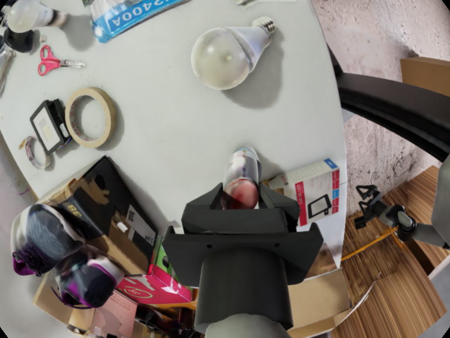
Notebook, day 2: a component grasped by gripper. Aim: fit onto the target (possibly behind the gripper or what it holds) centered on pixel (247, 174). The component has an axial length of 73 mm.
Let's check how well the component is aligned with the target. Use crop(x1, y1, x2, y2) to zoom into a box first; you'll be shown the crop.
crop(200, 130, 320, 250)
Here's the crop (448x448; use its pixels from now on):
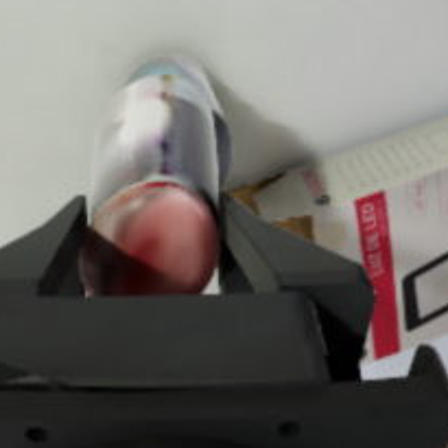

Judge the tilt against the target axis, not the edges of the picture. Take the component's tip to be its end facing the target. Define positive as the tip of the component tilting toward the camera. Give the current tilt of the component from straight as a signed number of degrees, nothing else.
-3

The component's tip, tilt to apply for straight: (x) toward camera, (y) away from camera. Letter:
x

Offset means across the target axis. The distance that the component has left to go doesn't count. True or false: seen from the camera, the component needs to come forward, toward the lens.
False

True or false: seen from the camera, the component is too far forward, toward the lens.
True

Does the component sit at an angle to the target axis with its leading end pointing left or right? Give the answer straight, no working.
Right

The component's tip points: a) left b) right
b
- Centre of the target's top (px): [178, 166]
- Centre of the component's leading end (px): [153, 141]
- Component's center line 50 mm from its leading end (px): [154, 223]
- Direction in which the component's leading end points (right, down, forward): [0.07, -0.46, 0.88]
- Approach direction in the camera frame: [-0.03, -0.48, 0.87]
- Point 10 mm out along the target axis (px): [181, 181]
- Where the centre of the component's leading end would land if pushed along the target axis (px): [153, 136]
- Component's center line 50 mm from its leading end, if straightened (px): [172, 226]
